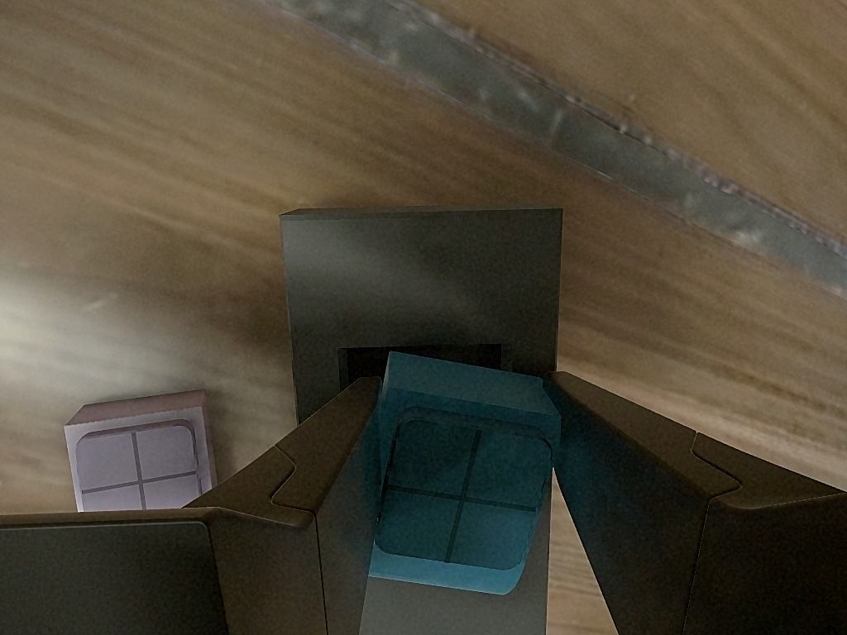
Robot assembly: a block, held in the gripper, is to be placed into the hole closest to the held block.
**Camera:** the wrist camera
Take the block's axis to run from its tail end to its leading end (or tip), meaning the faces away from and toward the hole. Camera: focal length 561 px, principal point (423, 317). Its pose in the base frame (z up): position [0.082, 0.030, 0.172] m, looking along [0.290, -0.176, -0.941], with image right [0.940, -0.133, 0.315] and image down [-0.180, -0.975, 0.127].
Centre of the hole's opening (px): (427, 460)
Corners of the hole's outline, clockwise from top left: (337, 348), (512, 343), (508, 560), (351, 565)
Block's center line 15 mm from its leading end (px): (448, 508)
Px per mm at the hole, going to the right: 4.7
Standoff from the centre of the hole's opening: 1.0 mm
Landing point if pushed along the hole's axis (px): (442, 464)

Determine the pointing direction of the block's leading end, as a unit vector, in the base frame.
[0.29, 0.09, -0.95]

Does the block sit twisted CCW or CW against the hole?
It sits twisted 13° CW.

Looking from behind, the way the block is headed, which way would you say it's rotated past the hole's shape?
Clockwise.

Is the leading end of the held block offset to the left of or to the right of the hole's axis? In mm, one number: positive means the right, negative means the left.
3.0

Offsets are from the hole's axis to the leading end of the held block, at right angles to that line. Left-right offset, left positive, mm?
-3.0 mm

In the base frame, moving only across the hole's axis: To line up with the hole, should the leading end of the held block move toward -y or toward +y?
+y

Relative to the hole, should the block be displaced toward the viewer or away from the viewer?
Toward the viewer

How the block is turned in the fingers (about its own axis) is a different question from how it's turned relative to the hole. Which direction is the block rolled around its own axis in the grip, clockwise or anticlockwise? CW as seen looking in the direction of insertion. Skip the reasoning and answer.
Clockwise

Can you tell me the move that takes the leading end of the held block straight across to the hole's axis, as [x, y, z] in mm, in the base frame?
[-2.8, 1.5, -0.8]
